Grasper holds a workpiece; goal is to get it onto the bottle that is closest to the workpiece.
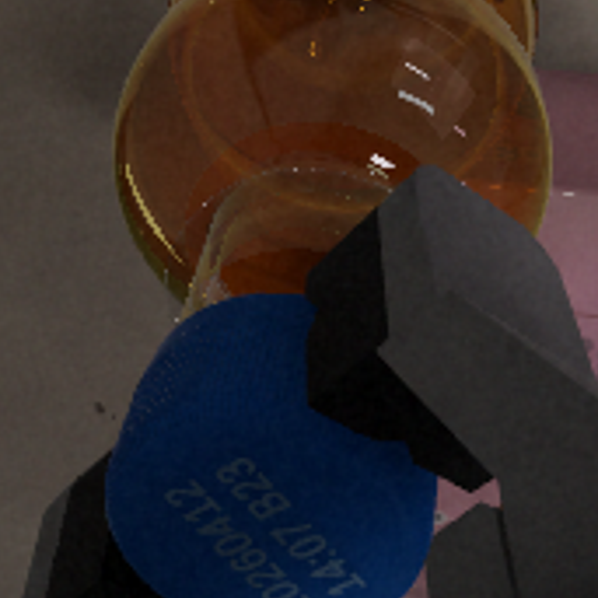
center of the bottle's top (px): (308, 317)
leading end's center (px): (291, 409)
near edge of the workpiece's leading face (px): (309, 290)
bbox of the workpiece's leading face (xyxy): [149, 287, 439, 516]
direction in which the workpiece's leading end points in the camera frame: [0.11, -0.39, 0.91]
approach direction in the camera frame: [0.05, -0.40, 0.92]
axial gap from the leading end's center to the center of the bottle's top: 11 mm
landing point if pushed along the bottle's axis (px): (303, 330)
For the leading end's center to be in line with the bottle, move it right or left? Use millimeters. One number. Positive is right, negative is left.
0
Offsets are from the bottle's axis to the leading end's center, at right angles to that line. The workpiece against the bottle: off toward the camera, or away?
away
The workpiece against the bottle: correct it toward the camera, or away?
toward the camera
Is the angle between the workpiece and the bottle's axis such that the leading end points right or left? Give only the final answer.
right
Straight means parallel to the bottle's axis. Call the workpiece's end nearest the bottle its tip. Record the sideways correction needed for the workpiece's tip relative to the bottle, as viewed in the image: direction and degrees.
Left, 3°
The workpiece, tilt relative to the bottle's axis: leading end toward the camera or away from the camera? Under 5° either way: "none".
none
